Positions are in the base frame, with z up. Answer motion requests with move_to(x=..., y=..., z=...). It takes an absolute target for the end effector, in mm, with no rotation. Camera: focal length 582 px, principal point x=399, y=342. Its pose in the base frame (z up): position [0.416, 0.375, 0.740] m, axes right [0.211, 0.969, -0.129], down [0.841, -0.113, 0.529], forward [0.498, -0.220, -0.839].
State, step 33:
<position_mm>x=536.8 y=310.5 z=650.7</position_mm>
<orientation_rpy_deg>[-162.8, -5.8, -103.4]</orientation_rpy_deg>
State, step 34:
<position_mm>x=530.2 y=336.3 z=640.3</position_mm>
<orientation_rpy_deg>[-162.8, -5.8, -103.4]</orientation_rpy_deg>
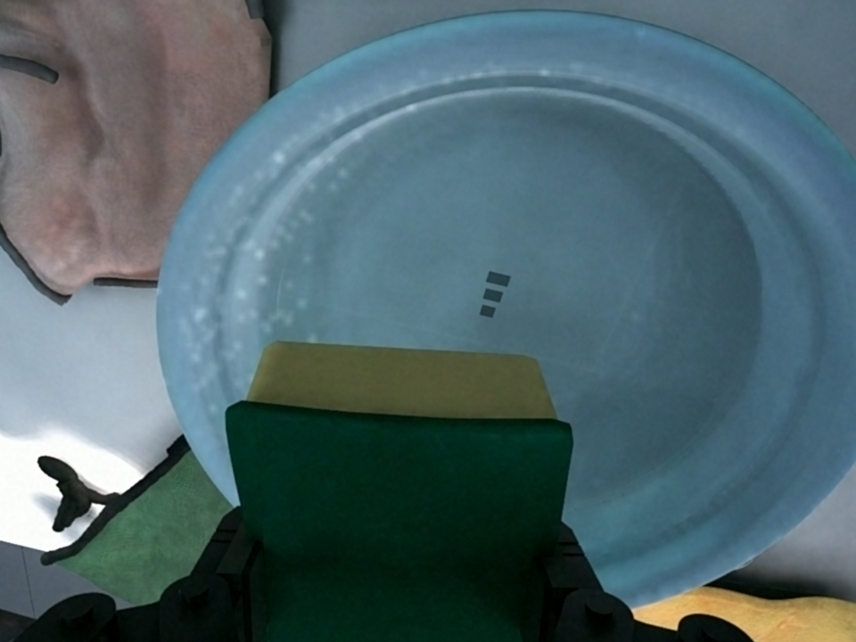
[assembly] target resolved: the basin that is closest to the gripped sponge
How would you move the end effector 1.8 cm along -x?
move_to(x=512.2, y=336.3, z=640.3)
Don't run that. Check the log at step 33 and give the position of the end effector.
x=536.8 y=310.5 z=650.7
